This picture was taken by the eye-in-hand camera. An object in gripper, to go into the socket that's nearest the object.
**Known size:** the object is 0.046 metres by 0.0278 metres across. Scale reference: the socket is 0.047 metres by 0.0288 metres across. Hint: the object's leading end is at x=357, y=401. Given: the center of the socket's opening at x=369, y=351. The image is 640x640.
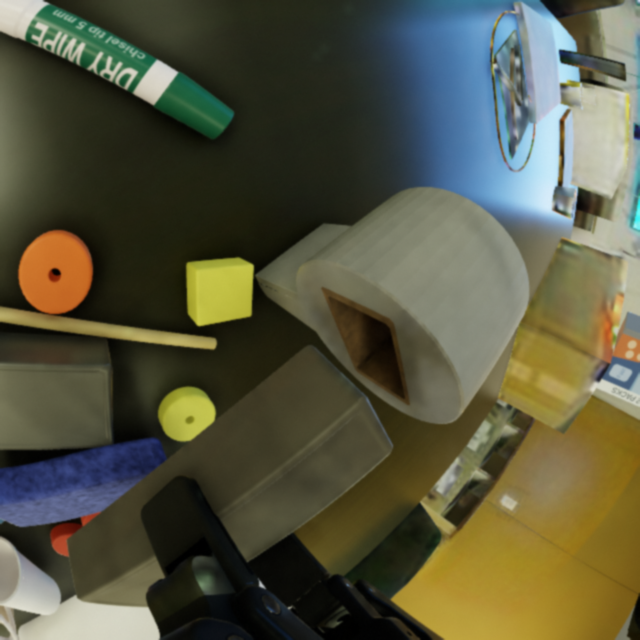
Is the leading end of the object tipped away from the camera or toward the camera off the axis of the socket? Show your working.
If it were straight, the object would be seen about 77° from end-on
It's seen about 84° from end-on
Its tail end leans 84 - 77 = 7° away from the camera, so its leading end points toward the camera
Final answer: Toward

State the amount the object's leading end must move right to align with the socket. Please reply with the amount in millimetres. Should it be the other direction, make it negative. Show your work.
Leading end at x=357, y=401, socket at x=369, y=351
Gap along the axis ≈ 19.6 mm
Pushed straight in, it lands at x=394, y=361
Its miss has a component of 24.6 px right
Scale that way ≈ 2.71 px/mm
Offset = 24.6 / 2.71 = 9.1 mm
Final answer: -9.1

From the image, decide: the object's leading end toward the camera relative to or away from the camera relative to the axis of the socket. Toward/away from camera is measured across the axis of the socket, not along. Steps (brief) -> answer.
Leading end at x=357, y=401, socket at x=369, y=351
Gap along the axis ≈ 19.6 mm
Pushed straight in, it lands at x=394, y=361
Its miss has a component of 10.2 px toward the camera
Scale that way ≈ 1.0 px/mm
Offset = 10.2 / 1.0 = 10.2 mm
Final answer: Toward

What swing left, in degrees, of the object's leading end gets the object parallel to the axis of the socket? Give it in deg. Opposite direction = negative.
4

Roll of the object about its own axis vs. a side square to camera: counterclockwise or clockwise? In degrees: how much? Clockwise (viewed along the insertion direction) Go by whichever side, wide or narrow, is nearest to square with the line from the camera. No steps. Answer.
Counterclockwise, 30 degrees
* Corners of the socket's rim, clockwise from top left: x=327, y=294, x=389, y=325, x=405, y=400, x=357, y=368
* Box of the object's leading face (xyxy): [309, 340, 396, 449]
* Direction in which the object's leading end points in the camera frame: [0.76, -0.62, 0.18]
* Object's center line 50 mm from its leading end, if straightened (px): x=247, y=506
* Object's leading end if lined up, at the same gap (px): x=334, y=387
